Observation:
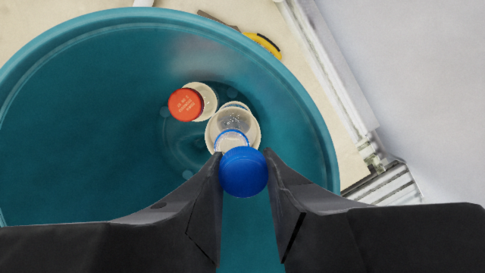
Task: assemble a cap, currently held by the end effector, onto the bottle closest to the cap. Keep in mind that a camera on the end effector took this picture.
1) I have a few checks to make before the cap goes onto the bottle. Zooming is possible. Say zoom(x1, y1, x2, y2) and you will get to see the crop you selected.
zoom(210, 130, 310, 230)
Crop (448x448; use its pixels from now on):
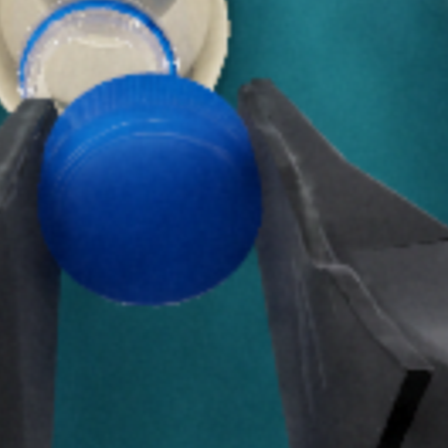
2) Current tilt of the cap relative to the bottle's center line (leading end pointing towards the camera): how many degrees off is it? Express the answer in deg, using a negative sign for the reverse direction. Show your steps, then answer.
If it were straight, the cap would be seen about 20° from end-on
It's seen about 28° from end-on
Its back end leans 28 - 20 = 8° further from the camera, so its leading end points nearer to the camera
Answer: +8
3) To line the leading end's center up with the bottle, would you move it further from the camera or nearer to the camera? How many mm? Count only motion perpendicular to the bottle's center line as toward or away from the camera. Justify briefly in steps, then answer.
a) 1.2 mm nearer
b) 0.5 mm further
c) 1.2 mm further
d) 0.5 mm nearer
Leading end at (148, 170), bottle at (96, 94)
Gap along the axis ≈ 35.8 mm
Pushed straight on, it lands at (143, 101)
Its miss has a component of 6.6 px further from the camera
Scale that way ≈ 5.34 px/mm
Offset = 6.6 / 5.34 = 1.2 mm
Answer: a
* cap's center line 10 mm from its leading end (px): (150, 205)
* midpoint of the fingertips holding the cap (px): (144, 78)
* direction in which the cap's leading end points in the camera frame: [-0.02, -0.34, 0.94]
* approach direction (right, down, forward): [-0.02, -0.20, 0.98]
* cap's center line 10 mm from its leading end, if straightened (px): (150, 196)
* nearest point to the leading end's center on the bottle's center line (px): (89, 161)
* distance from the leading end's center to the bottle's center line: 8.6 mm
